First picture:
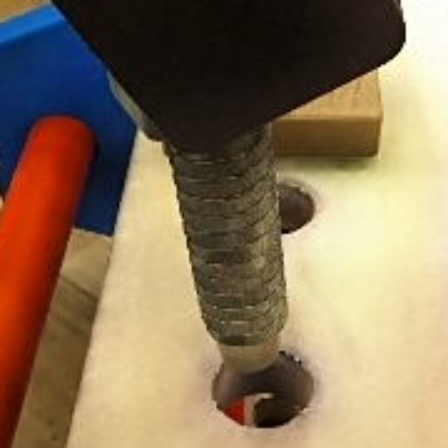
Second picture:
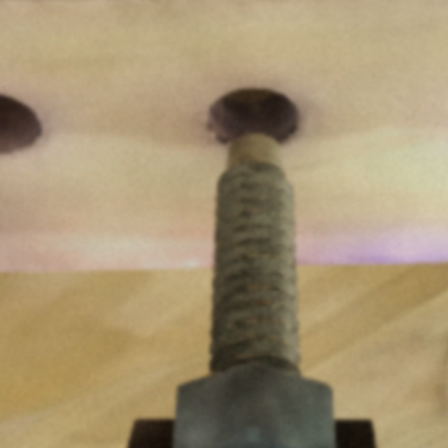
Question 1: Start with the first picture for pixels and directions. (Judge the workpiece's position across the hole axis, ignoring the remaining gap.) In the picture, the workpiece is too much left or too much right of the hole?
Too much left
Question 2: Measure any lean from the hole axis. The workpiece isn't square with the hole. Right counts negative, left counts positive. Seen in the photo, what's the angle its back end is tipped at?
4°
